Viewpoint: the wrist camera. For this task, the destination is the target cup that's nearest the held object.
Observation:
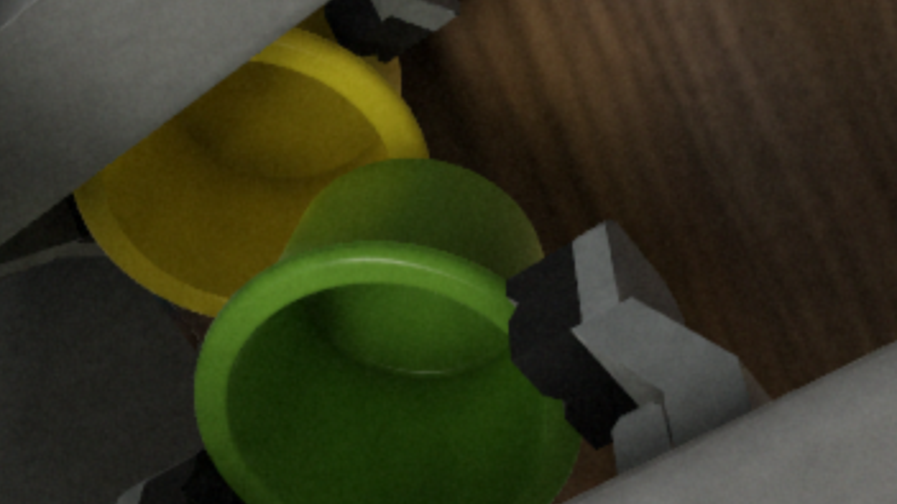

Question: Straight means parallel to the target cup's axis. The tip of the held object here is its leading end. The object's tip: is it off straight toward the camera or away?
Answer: Away, by 6°.

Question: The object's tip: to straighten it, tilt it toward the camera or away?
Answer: Toward, by 6°.

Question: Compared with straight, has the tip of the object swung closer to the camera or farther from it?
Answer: farther

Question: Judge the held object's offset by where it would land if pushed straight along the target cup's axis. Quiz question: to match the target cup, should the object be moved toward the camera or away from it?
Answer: Toward it

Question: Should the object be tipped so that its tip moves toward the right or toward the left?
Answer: Its tip should move toward the left.

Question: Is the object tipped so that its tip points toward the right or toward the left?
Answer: Its tip points toward the right.

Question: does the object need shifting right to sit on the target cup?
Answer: no

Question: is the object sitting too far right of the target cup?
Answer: yes

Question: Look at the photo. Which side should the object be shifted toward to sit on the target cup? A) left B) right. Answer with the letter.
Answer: A
